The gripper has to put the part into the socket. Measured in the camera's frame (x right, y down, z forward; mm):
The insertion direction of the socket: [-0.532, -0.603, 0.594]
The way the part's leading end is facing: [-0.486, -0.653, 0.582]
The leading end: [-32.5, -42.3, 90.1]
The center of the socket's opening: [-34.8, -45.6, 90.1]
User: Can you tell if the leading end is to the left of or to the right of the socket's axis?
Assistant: right
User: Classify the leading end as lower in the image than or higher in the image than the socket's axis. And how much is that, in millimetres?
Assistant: lower, 2.4 mm
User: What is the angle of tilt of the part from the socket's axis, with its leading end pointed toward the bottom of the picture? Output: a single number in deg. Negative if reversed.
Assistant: -3
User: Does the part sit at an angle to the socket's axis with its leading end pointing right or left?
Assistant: right
